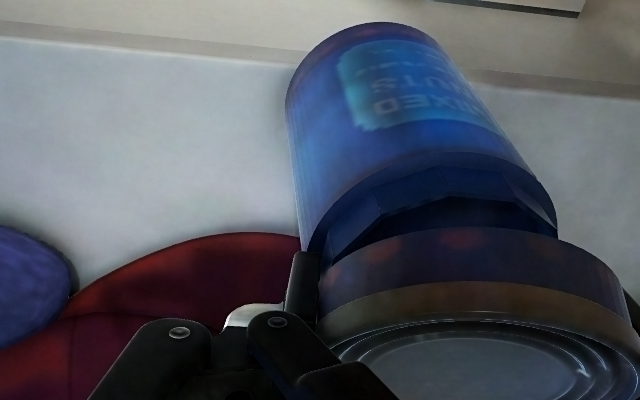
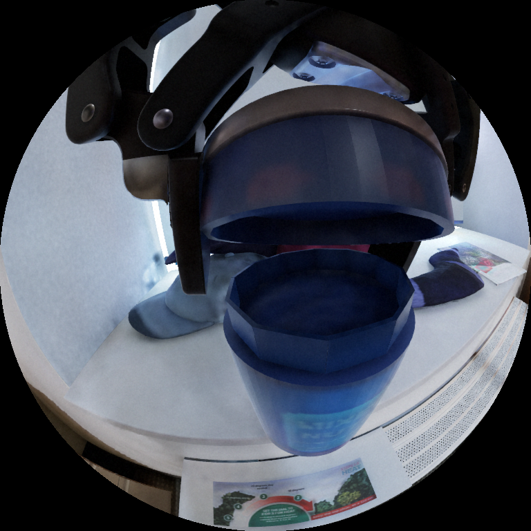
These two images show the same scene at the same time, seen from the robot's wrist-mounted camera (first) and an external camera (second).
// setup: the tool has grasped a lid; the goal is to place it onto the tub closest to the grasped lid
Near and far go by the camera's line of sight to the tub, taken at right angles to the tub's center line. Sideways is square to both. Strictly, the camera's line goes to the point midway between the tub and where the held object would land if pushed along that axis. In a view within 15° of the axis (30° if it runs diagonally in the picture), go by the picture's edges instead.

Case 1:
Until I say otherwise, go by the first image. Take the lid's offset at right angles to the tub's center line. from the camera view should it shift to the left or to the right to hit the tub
to the left
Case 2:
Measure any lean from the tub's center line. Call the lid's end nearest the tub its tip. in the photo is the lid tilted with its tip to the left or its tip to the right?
right
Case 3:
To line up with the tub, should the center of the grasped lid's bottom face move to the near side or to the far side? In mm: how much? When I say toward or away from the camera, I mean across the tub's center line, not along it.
5.0 mm to the far side
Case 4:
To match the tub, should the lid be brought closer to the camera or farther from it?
Farther
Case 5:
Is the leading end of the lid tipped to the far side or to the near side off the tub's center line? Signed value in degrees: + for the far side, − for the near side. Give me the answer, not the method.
-10
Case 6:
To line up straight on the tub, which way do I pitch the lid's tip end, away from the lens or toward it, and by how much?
Away from the lens, 10°
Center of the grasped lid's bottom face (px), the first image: [460, 314]
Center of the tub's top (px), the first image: [442, 290]
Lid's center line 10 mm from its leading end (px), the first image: [462, 353]
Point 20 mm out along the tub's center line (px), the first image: [465, 349]
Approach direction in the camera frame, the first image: [-0.11, -0.59, 0.80]
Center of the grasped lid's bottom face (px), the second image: [327, 237]
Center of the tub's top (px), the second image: [320, 273]
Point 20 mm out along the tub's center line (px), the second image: [316, 215]
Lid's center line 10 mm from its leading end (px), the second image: [325, 205]
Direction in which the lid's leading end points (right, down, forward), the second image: [0.01, 1.00, 0.04]
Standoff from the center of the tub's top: 13.6 mm
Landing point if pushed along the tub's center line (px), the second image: [328, 278]
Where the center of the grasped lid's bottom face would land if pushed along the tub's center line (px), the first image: [444, 276]
